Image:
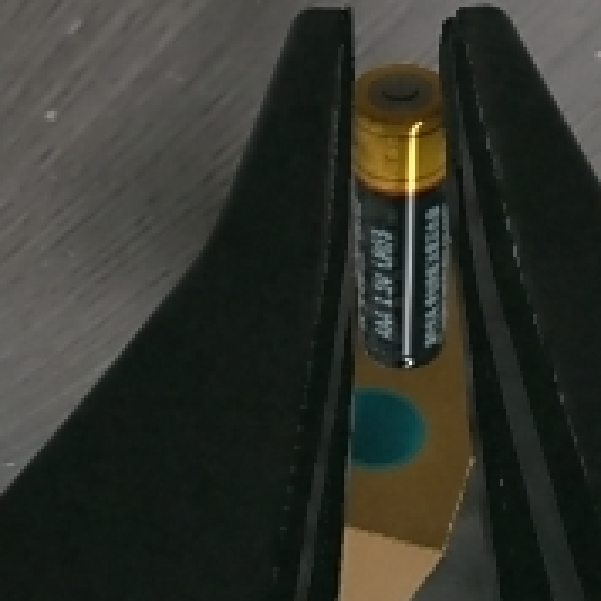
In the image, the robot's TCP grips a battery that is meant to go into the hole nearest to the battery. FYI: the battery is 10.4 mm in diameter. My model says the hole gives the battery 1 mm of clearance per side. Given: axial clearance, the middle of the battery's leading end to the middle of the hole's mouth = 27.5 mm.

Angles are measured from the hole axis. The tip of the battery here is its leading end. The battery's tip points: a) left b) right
b

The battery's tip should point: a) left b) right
a

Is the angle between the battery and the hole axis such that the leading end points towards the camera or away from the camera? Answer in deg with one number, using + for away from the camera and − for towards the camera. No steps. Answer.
-4

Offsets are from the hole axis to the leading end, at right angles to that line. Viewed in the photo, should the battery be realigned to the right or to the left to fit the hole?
Right

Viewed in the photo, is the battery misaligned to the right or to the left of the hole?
Left
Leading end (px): [403, 341]
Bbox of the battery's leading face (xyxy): [360, 312, 445, 372]
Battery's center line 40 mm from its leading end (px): [400, 116]
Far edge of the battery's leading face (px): [415, 313]
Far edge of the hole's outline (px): [387, 395]
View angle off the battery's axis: 37 deg
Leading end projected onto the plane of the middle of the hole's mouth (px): [368, 428]
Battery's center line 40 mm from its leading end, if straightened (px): [472, 151]
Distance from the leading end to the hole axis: 0.8 mm
